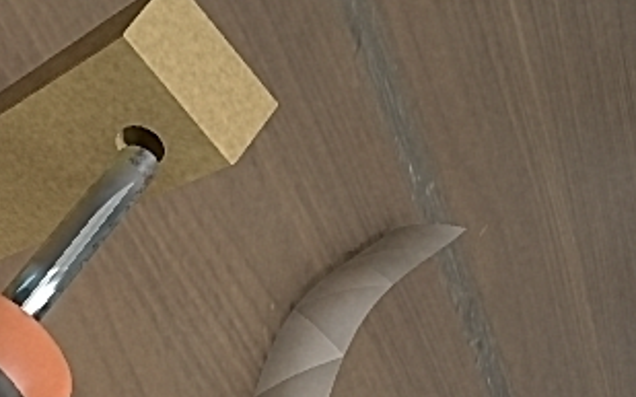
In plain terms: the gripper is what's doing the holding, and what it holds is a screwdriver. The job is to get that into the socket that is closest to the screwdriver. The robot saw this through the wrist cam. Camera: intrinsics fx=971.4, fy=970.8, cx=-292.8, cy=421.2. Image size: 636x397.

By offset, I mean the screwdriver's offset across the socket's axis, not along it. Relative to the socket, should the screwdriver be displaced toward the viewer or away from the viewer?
Away from the viewer

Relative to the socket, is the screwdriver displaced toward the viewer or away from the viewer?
Toward the viewer

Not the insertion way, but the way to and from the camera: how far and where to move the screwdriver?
3.6 mm farther from the camera

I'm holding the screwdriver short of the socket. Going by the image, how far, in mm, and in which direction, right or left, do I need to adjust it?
1.7 mm, left

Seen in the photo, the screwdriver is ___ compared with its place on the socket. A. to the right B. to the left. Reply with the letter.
A
